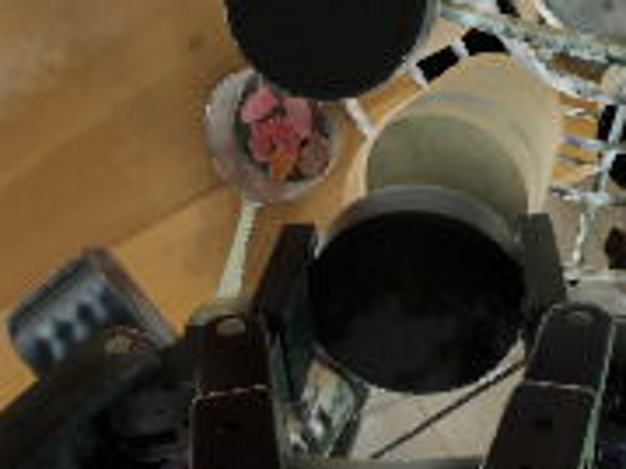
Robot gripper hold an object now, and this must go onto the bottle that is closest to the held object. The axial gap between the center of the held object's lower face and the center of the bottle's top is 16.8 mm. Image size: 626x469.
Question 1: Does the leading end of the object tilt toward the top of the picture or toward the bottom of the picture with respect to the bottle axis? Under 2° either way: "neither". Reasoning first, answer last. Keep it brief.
Leading end at x=418, y=279
10 mm back along its center line: x=415, y=306
If it were straight, that would be at x=406, y=298
The difference has a component of 6.6 px toward the bottom of the picture
At about 4.47 px/mm, that's 6.6 / 4.47 = 1.5 mm
Its back end leans asin(1.5 / 10) = 9° that way, so its leading end points toward the top of the picture
So: Up
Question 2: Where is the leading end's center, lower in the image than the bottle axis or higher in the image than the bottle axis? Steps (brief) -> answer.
Leading end at x=418, y=279, bottle at x=447, y=189
Gap along the axis ≈ 16.8 mm
Pushed straight on, it lands at x=435, y=251
Its miss has a component of 62.4 px toward the bottom of the picture
Scale that way ≈ 4.13 px/mm
Offset = 62.4 / 4.13 = 15.1 mm
So: Lower
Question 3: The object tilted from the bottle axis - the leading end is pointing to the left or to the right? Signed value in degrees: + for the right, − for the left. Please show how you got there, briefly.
Leading end at x=418, y=279
10 mm back along its center line: x=415, y=306
If it were straight, that would be at x=406, y=298
The difference has a component of 8.7 px to the right
At about 4.87 px/mm, that's 8.7 / 4.87 = 1.8 mm
Its back end leans asin(1.8 / 10) = 10° that way, so its leading end points to the left
So: -10
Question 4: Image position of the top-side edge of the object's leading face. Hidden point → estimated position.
x=418, y=183
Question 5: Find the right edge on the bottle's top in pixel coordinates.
x=530, y=196
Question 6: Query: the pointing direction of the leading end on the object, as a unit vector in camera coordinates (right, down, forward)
[0.09, -0.40, 0.91]
